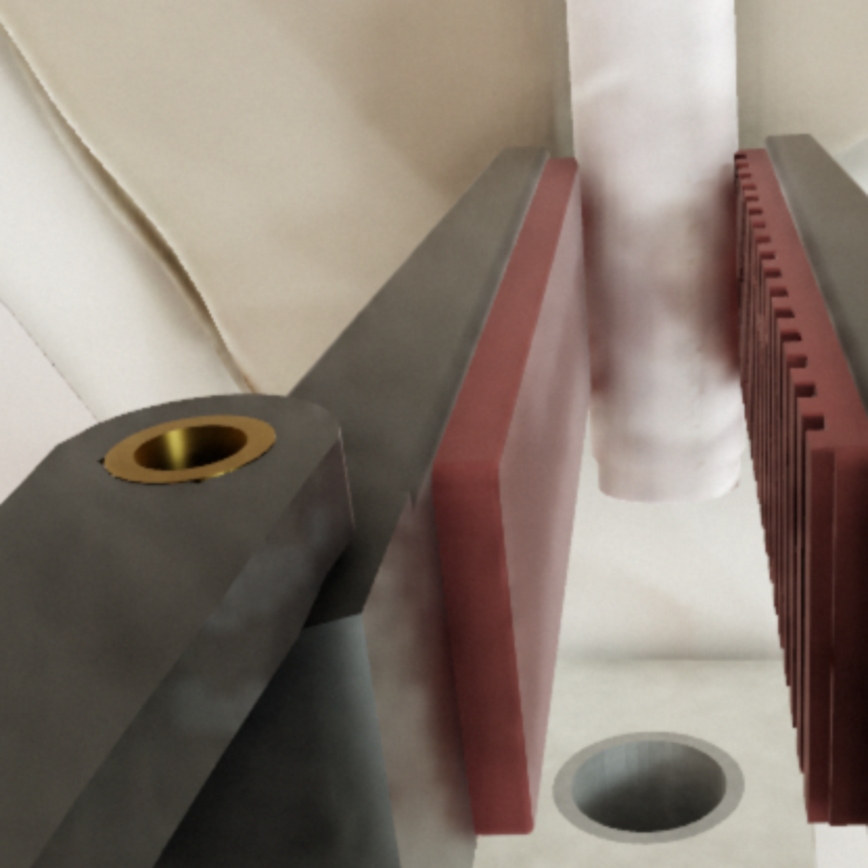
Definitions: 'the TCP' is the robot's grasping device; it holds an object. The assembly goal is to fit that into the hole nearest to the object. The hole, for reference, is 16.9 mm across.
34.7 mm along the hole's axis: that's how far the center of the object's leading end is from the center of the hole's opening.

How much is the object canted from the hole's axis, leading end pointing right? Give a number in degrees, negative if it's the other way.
0
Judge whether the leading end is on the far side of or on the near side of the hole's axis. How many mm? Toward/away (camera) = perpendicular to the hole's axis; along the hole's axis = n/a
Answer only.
Near side, 0.3 mm
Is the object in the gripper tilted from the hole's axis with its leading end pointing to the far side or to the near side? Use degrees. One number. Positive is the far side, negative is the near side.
-6
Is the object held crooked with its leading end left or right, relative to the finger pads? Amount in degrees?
0°
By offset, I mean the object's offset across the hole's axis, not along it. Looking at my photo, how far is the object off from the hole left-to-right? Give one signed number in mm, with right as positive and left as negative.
+3.4 mm
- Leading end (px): [669, 485]
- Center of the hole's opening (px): [648, 783]
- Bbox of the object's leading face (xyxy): [598, 467, 740, 504]
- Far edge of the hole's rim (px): [647, 740]
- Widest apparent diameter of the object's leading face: 142 px
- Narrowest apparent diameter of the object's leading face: 37 px
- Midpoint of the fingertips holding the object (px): [660, 269]
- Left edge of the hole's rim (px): [570, 786]
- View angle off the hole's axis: 56°
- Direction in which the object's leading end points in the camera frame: [0.04, 0.97, 0.23]
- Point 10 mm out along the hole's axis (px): [644, 703]
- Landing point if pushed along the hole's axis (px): [679, 784]
